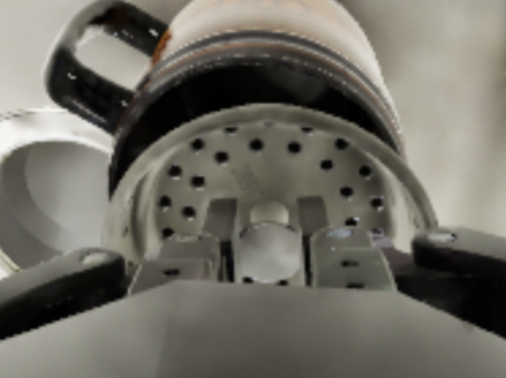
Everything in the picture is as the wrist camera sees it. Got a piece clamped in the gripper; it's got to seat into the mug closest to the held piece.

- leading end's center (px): [270, 216]
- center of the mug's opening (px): [256, 203]
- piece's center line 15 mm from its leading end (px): [269, 249]
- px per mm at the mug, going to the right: 3.6
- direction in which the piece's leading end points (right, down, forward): [0.05, -0.40, 0.92]
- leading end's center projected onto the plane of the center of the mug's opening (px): [270, 204]
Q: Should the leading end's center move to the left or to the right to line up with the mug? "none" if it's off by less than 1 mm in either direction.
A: left
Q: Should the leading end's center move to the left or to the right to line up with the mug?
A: left
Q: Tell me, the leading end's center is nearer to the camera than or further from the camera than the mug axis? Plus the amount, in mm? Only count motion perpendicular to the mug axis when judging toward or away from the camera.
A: 0 mm
